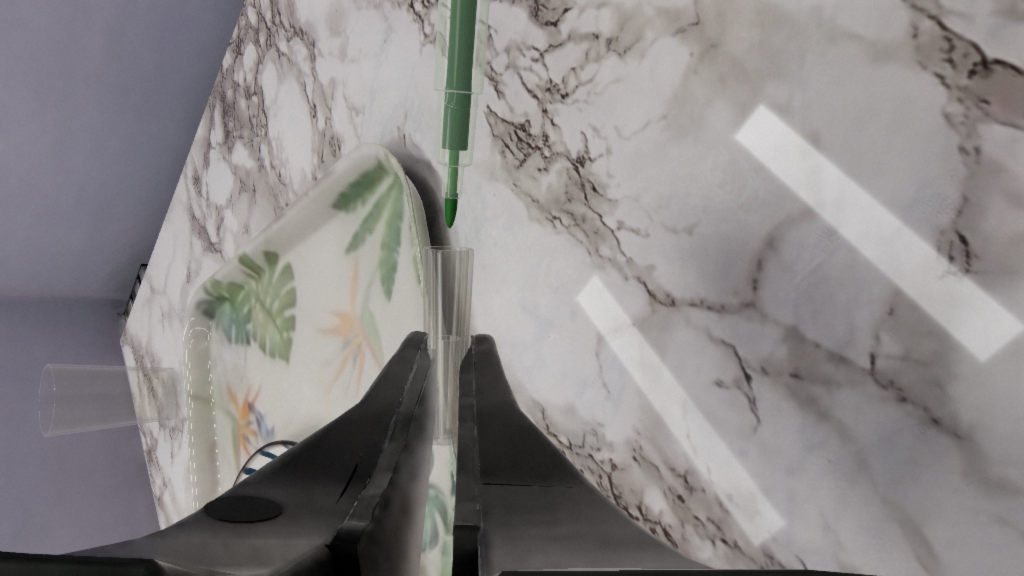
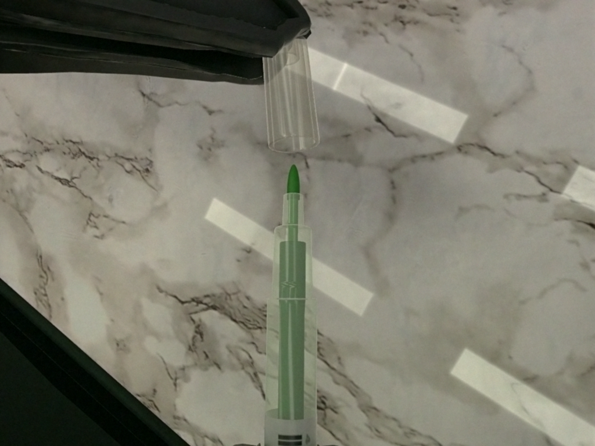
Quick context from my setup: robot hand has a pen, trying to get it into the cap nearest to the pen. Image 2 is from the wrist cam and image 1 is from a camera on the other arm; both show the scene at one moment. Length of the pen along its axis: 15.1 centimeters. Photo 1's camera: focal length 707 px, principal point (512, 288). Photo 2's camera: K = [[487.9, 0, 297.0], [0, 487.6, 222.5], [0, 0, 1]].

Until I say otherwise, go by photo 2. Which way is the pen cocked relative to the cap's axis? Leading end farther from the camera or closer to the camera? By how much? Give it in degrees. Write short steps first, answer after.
Leading end at (293, 164)
50 mm back along its center line: (290, 422)
If it were straight, that would be at (319, 422)
The difference has a component of 0.6 px farther from the camera
At about 1.32 px/mm, that's 0.6 / 1.32 = 0.5 mm
Its rear end leans asin(0.5 / 50) = 1° that way, so its leading end points closer to the camera
So: Closer, 1°
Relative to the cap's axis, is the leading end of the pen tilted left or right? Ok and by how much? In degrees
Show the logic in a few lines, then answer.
Leading end at (293, 164)
50 mm back along its center line: (290, 422)
If it were straight, that would be at (319, 422)
The difference has a component of 28.7 px left
At about 5.34 px/mm, that's 28.7 / 5.34 = 5.4 mm
Its rear end leans asin(5.4 / 50) = 6° that way, so its leading end points right
So: Right, 6°
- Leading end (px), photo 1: (449, 228)
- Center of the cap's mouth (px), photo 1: (448, 248)
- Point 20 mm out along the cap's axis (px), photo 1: (451, 149)
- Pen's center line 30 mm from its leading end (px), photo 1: (459, 76)
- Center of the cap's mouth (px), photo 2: (294, 144)
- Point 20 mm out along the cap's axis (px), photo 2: (304, 241)
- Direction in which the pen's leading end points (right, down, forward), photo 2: [0.01, -0.99, 0.15]
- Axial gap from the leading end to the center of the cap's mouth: 4.2 mm
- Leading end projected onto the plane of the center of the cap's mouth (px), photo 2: (291, 144)
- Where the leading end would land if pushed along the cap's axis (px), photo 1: (448, 248)
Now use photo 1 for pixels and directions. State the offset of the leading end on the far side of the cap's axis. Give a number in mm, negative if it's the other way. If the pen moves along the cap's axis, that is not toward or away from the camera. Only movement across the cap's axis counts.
-0.5
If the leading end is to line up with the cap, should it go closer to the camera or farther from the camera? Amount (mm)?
Farther, 0.5 mm
